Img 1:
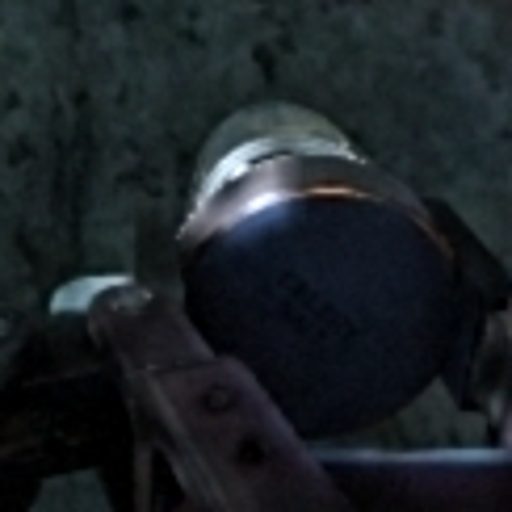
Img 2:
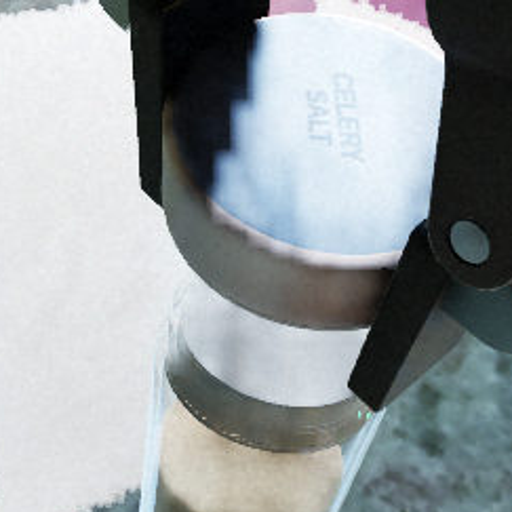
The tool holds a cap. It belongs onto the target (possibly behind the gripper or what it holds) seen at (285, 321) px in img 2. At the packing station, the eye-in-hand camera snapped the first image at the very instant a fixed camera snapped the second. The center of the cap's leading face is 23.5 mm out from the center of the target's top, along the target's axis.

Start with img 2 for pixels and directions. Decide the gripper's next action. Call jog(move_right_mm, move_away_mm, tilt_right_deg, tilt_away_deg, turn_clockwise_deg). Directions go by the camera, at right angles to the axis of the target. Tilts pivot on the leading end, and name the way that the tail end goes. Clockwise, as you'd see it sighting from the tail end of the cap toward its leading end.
jog(0.1, 0.4, 1, 12, 0)
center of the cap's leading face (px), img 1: (303, 279)
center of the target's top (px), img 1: (293, 245)
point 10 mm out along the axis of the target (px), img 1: (296, 257)
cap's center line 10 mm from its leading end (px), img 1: (313, 307)
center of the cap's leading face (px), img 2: (316, 205)
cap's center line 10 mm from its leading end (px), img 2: (329, 153)
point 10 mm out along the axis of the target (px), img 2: (298, 275)
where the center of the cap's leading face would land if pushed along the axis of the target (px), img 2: (284, 322)
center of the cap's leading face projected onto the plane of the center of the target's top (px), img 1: (293, 247)
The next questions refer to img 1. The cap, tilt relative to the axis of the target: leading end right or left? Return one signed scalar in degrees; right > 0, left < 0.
-5
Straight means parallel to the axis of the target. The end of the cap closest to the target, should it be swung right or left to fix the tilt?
It should be swung right.
